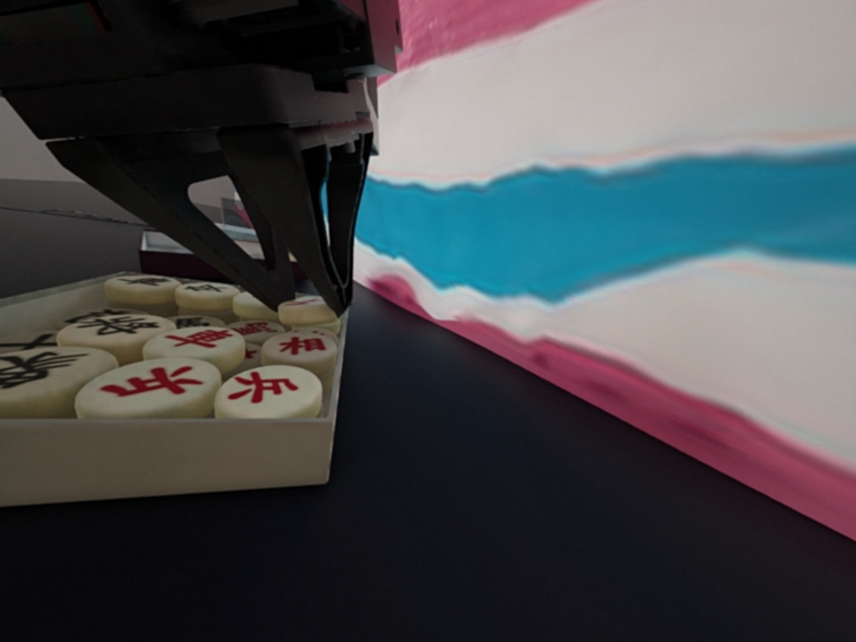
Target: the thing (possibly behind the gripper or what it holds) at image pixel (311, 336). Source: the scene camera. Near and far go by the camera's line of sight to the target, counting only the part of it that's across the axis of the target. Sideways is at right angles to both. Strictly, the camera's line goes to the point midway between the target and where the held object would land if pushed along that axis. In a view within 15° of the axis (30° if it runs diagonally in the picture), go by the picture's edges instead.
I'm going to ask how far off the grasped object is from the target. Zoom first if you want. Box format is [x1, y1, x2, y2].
[250, 280, 370, 400]
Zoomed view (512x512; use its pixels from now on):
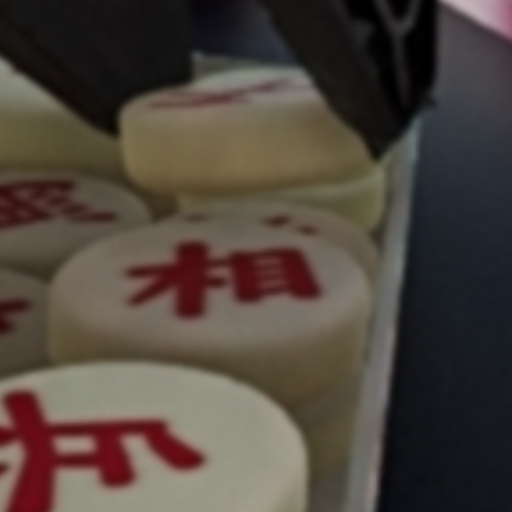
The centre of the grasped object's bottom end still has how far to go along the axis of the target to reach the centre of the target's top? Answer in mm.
8.7 mm
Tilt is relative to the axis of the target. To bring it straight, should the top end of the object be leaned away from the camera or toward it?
Lean it 9 degrees toward the camera.
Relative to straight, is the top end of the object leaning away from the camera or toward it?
It leans 9 degrees away from the camera.
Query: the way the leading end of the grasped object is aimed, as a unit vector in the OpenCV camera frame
[0.01, 0.97, 0.22]
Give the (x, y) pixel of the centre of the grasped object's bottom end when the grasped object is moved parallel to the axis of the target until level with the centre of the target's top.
[256, 241]
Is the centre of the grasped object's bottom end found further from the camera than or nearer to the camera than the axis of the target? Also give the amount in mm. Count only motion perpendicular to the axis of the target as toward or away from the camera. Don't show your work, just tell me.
Nearer, 0.4 mm
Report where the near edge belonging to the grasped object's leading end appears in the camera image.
[255, 197]
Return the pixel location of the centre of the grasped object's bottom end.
[260, 171]
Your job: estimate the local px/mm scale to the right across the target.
9.3
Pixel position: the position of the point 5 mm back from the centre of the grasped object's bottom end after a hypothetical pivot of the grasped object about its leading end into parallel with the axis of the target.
[263, 130]
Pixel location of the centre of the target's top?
[261, 239]
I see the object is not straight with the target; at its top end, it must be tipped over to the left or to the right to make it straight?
It must be tipped to the right.
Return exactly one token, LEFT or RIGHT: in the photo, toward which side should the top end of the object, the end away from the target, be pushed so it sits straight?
RIGHT
